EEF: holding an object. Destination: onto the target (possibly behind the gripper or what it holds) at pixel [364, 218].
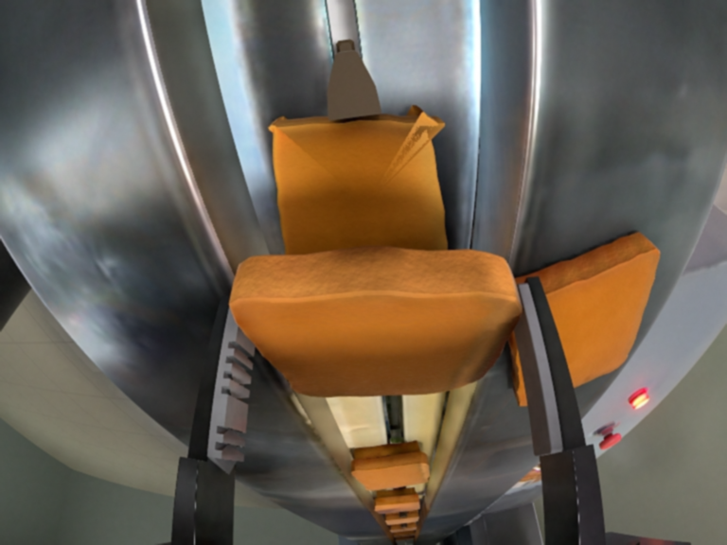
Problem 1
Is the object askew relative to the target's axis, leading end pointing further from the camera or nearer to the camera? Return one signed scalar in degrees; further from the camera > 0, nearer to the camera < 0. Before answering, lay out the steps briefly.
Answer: If it were straight, the object would be seen about 49° from end-on
It's seen about 66° from end-on
Its rear end leans 66 - 49 = 17° further from the camera, so its leading end points nearer to the camera
Final answer: -17

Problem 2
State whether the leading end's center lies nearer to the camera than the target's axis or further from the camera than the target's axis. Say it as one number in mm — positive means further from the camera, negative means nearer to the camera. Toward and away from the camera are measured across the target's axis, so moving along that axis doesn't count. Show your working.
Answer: Leading end at (383, 329), target at (364, 218)
Gap along the axis ≈ 30.8 mm
Pushed straight on, it lands at (376, 272)
Its miss has a component of 55.2 px further from the camera
Scale that way ≈ 2.1 px/mm
Offset = 55.2 / 2.1 = 26.3 mm
Final answer: 26.3

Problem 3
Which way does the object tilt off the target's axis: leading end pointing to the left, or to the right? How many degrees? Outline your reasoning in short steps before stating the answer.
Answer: Leading end at (383, 329)
10 mm back along its center line: (384, 356)
If it were straight, that would be at (386, 352)
The difference has a component of 2.1 px to the left
At about 3.04 px/mm, that's 2.1 / 3.04 = 0.7 mm
Its rear end leans asin(0.7 / 10) = 4° that way, so its leading end points to the right
Final answer: 4° right
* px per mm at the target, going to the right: 2.7
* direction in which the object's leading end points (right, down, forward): [-0.01, -0.83, 0.56]
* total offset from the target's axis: 26.4 mm
